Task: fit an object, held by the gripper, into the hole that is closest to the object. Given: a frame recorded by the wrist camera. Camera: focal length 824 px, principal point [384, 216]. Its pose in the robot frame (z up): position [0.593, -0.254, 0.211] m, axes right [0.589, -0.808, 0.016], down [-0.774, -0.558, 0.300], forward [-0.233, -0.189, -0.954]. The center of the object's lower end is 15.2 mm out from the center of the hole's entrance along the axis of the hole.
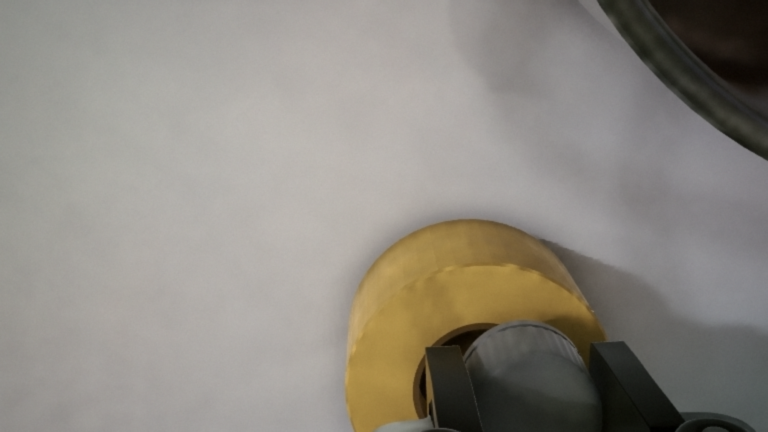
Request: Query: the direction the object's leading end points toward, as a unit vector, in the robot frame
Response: [-0.04, -0.05, -1.00]

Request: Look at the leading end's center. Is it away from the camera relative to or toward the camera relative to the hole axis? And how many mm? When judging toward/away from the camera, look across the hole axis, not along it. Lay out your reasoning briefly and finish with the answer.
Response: Leading end at [520, 386], hole at [480, 389]
Gap along the axis ≈ 15.2 mm
Pushed straight in, it lands at [508, 352]
Its miss has a component of 28.1 px toward the camera
Scale that way ≈ 3.92 px/mm
Offset = 28.1 / 3.92 = 7.2 mm
Answer: Toward, 7.2 mm

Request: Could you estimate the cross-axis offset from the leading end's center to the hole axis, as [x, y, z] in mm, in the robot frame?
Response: [-11.1, -0.7, 0.0]

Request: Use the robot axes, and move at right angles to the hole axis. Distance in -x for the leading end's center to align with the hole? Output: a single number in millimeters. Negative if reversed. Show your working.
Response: Move right ≈ -8.5 mm, along [0.80, -0.60, 0.00]
Move away from the camera ≈ 7.2 mm, along [-0.60, -0.80, 0.00]
x: -8.5 × 0.8 + 7.2 × -0.6 = -11.1 mm
Answer: 11.1

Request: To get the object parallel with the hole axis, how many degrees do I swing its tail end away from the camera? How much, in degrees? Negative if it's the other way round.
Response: 4

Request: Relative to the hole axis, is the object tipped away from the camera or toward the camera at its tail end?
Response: Toward

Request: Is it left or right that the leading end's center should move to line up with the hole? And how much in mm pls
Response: Left, 8.5 mm

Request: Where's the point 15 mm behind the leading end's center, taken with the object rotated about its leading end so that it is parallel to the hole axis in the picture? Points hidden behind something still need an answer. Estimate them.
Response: [533, 425]
